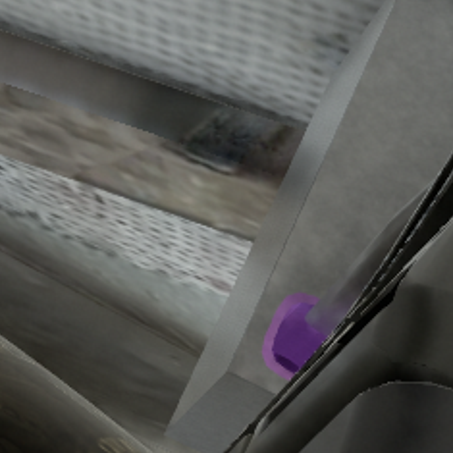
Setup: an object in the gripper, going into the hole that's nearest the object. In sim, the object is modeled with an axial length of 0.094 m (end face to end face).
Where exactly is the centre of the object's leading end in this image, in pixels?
(327, 328)

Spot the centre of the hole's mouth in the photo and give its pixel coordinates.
(312, 342)

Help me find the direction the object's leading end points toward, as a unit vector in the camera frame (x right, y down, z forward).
[-0.43, 0.46, 0.78]

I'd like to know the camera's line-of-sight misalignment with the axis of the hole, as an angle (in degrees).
20°

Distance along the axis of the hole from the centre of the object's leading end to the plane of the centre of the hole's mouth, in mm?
2.6 mm

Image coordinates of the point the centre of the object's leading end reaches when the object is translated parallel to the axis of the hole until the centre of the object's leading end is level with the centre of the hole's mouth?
(322, 332)

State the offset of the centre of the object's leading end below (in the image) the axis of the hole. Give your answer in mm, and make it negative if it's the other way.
-1.4

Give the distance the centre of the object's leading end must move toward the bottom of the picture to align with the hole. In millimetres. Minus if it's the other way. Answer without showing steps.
1.4

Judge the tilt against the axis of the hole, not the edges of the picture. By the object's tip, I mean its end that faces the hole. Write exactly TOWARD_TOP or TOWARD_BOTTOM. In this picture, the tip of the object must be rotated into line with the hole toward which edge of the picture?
TOWARD_TOP

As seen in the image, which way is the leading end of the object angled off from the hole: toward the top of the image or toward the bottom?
bottom
